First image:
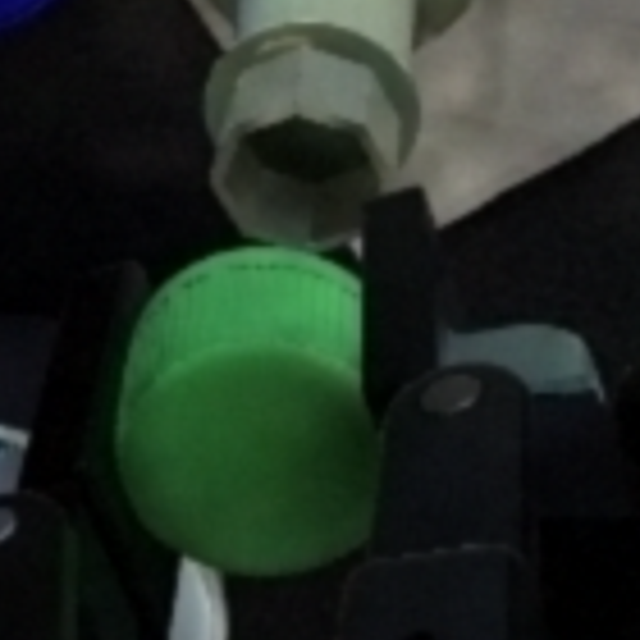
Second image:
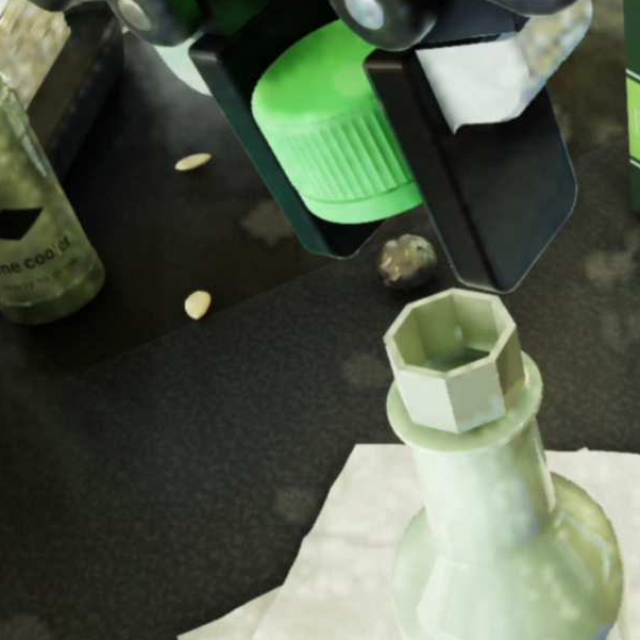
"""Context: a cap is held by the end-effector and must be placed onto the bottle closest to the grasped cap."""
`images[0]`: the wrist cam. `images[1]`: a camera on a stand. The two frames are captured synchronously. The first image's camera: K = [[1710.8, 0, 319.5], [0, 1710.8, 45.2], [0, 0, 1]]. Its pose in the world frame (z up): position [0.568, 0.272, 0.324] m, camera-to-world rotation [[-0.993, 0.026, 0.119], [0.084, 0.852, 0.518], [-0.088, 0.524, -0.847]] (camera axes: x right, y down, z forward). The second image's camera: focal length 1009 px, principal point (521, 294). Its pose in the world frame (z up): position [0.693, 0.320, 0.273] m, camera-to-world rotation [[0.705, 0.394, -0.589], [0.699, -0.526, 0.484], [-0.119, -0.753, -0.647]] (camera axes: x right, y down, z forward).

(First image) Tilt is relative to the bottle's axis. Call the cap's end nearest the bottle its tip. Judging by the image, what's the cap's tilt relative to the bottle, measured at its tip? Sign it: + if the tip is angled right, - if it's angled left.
-4°
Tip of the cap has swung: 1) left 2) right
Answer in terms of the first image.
1
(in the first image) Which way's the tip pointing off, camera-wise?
Away from the camera.
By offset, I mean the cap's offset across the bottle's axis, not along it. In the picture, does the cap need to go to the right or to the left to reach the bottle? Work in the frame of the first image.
It needs to go to the right.
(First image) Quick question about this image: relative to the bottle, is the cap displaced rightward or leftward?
It's displaced leftward.
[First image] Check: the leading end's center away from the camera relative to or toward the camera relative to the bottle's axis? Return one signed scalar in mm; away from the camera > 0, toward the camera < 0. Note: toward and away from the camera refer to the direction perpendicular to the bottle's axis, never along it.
-3
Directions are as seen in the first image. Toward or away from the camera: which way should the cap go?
Away from the camera
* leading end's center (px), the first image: (265, 366)
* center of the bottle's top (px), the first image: (302, 181)
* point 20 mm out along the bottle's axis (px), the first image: (283, 295)
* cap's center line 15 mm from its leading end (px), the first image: (261, 459)
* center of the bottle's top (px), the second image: (448, 331)
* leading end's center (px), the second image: (392, 158)
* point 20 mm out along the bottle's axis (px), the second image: (425, 230)
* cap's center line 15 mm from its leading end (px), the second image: (344, 64)
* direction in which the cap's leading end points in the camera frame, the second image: [0.31, 0.69, 0.65]
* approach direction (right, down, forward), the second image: [0.12, 0.75, 0.65]
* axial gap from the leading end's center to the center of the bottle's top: 34 mm
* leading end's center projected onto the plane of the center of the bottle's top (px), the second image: (436, 340)
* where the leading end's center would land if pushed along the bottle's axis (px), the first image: (299, 162)
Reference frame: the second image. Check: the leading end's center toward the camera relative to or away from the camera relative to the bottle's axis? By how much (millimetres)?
toward, 2 mm
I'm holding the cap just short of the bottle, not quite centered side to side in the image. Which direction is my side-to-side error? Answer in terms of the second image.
Leftward.
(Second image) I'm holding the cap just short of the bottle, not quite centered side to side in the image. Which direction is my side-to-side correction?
Rightward.
